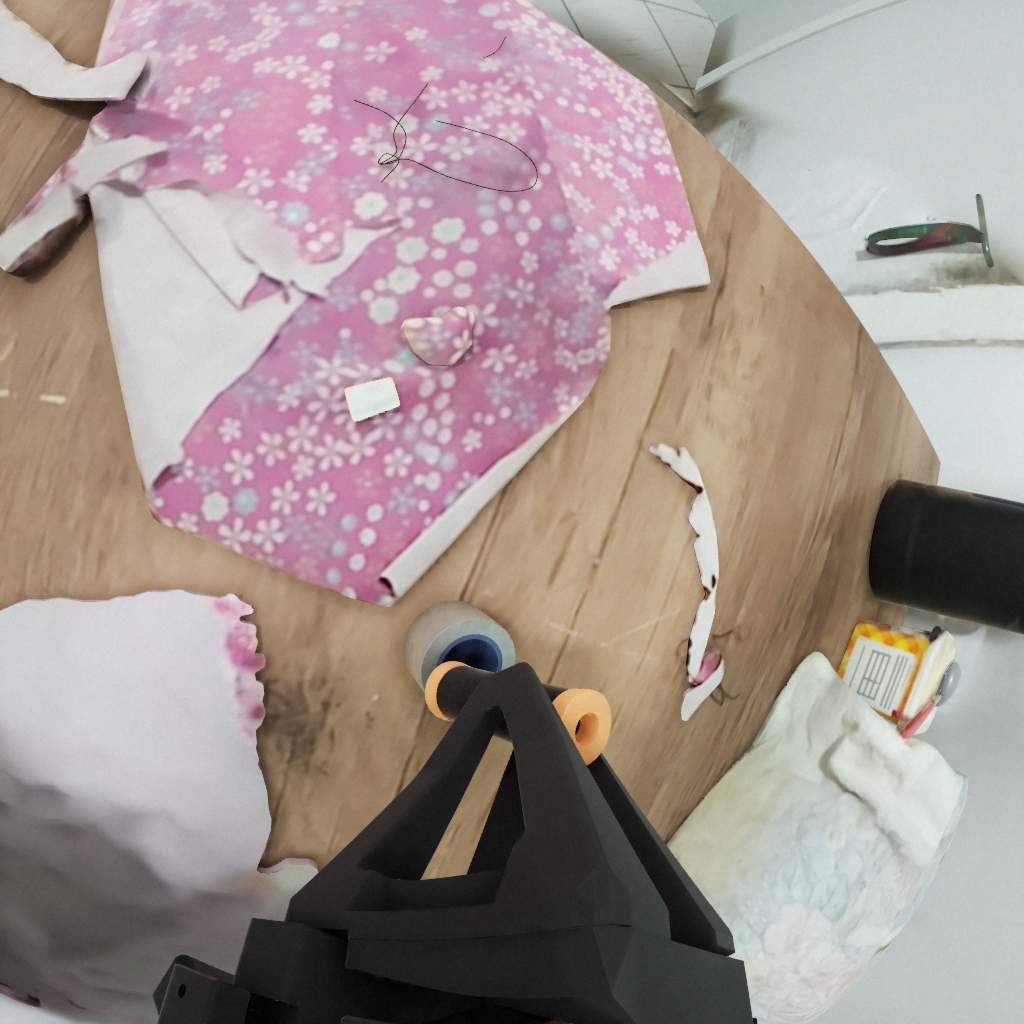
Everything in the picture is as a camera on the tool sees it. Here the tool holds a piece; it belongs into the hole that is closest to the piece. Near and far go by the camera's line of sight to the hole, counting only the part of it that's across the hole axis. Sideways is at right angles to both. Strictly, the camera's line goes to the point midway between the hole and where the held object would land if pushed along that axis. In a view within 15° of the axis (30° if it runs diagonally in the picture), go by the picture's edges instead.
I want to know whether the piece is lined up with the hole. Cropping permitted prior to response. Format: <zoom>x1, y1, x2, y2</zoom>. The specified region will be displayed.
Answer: <zoom>330, 600, 610, 880</zoom>
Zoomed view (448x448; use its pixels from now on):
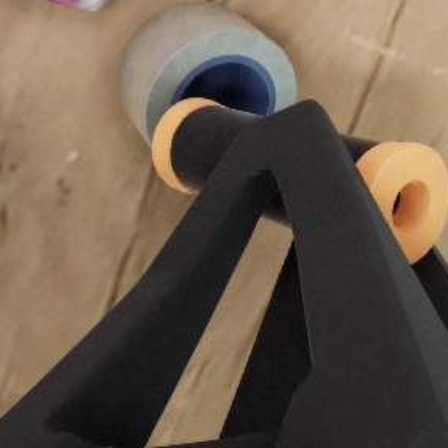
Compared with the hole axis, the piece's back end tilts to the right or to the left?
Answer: right
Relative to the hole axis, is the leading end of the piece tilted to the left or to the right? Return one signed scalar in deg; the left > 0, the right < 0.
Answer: 19
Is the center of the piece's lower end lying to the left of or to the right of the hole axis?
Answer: left
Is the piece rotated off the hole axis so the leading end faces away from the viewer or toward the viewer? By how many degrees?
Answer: away, 3°
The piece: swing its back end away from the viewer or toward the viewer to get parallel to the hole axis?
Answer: away
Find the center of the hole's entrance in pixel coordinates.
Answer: [224, 108]
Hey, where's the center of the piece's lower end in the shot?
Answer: [192, 144]
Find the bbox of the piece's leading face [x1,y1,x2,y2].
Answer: [150, 97, 230, 189]
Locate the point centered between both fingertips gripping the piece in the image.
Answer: [317, 149]
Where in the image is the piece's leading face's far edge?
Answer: [219, 172]
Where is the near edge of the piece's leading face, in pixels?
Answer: [163, 113]
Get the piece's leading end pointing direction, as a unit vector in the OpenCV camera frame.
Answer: [-0.65, 0.10, 0.75]
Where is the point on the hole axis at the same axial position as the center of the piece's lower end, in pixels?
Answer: [237, 121]
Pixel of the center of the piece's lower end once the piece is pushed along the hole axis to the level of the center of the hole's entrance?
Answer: [180, 129]
